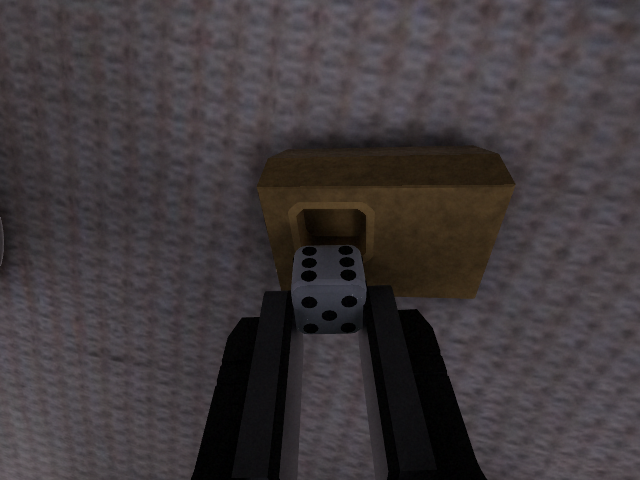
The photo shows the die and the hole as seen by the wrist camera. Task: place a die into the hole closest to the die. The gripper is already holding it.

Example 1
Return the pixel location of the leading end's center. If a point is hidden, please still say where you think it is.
(327, 265)

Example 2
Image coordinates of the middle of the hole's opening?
(332, 235)

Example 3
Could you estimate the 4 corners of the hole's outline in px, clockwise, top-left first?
(295, 208), (366, 208), (365, 259), (302, 258)

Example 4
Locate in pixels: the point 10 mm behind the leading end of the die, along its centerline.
(328, 296)

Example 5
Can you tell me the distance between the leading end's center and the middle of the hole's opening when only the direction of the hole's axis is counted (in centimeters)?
1.08

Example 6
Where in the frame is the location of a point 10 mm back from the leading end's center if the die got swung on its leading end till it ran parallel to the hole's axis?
(323, 299)

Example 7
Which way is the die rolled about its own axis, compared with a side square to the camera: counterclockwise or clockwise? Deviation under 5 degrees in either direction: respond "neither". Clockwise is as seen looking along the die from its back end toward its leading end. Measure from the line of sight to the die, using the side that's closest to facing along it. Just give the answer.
neither

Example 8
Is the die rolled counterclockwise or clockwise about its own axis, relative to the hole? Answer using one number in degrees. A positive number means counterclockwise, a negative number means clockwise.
-3

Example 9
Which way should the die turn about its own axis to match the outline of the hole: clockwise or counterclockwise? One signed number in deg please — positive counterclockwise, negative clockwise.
3

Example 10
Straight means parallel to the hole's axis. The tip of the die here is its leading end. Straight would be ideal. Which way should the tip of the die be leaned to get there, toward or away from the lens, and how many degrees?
Toward the lens, 7°

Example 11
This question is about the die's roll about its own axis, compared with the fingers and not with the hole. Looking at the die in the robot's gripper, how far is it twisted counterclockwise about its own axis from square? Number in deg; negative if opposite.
-2

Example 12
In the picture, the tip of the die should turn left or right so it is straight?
right

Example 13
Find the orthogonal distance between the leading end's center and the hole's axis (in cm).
0.04
